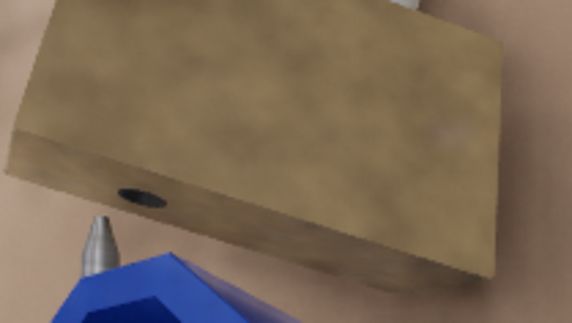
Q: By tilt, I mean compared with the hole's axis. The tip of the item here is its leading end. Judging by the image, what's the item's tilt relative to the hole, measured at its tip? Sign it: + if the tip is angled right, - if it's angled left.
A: -14°
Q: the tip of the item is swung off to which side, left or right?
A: left
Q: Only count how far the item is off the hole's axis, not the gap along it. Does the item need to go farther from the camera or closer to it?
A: Closer to the camera, by 8.1 mm.
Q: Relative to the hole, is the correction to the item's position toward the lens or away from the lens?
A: Toward the lens
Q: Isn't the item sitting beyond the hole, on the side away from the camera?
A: Yes
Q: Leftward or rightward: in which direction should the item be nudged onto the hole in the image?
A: Rightward
